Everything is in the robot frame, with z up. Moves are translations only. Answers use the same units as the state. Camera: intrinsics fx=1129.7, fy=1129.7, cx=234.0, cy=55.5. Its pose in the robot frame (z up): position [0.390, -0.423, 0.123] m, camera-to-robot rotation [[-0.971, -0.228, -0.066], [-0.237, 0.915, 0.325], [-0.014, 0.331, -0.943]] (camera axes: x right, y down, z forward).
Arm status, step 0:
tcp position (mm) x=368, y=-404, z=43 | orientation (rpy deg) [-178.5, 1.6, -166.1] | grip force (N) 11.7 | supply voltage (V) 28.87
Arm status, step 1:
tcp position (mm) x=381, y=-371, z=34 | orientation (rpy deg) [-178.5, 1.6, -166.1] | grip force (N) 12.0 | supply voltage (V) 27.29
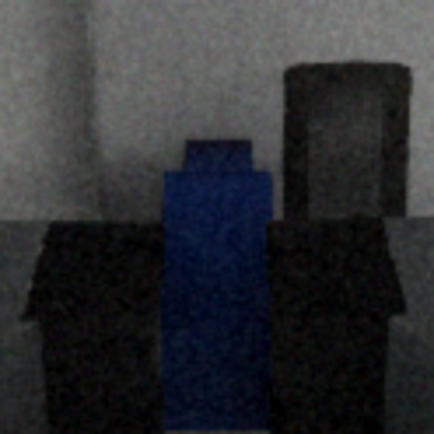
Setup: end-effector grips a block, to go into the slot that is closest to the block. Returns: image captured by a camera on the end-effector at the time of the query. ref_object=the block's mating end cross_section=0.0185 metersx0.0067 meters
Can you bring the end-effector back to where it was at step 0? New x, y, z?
x=368, y=-404, z=43

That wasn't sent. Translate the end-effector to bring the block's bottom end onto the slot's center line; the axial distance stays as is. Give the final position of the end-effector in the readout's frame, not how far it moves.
x=370, y=-379, z=34
